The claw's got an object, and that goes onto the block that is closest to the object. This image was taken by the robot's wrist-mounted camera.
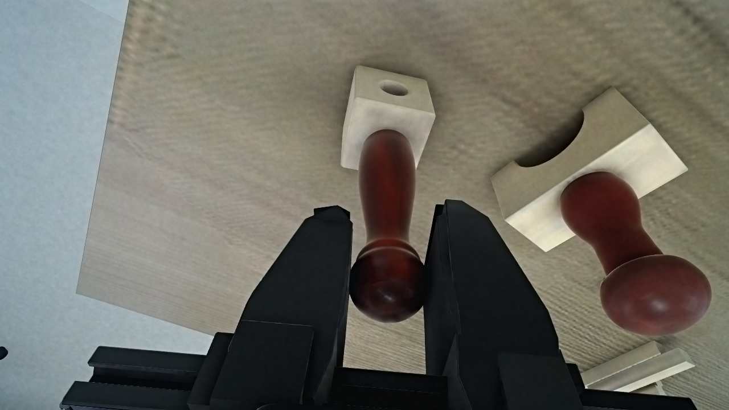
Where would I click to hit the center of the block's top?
(385, 143)
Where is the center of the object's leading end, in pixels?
(386, 150)
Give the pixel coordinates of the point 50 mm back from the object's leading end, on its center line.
(387, 244)
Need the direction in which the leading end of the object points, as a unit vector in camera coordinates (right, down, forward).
[0.04, -0.60, 0.80]
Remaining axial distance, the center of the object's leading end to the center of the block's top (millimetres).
1.7 mm
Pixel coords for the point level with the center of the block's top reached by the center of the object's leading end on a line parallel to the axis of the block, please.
(386, 148)
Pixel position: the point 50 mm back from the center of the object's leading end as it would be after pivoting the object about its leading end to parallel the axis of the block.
(387, 254)
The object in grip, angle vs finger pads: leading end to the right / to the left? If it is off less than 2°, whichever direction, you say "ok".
ok
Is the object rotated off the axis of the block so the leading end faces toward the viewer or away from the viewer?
Away
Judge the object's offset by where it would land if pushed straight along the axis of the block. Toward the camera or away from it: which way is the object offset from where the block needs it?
Away
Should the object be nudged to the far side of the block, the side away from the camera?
No
